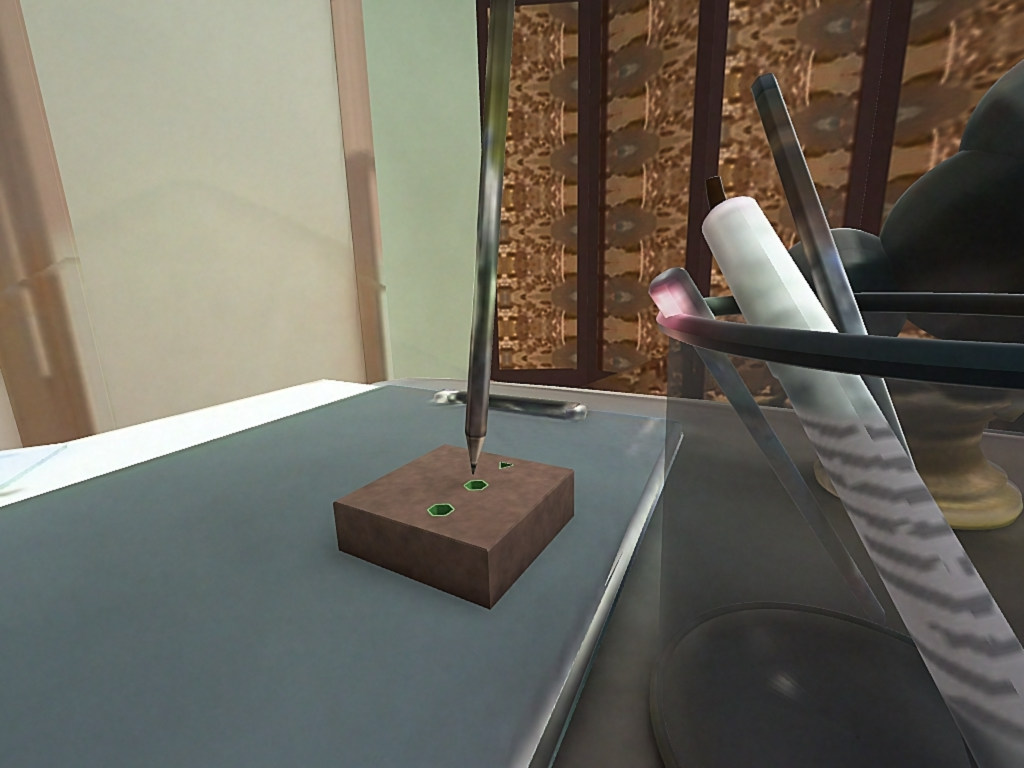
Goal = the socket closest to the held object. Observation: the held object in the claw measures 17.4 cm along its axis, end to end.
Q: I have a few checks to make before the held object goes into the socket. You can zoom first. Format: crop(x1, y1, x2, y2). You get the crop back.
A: crop(410, 370, 540, 500)
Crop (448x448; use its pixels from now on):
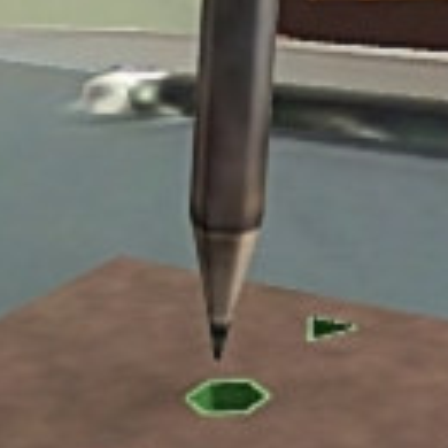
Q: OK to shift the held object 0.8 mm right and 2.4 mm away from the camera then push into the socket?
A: No. Swing the held object's tail end 6 degrees left and 5 degrees towards the camera, pivoting on its lower end. Then make that move, and push it straight in.
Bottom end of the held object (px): (217, 359)
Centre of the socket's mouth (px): (227, 397)
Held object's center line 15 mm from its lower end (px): (226, 212)
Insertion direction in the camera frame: [0.03, 0.97, 0.23]
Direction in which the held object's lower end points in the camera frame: [-0.07, 0.99, 0.14]
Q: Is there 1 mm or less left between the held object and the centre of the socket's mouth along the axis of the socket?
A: No
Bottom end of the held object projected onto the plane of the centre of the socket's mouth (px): (219, 407)
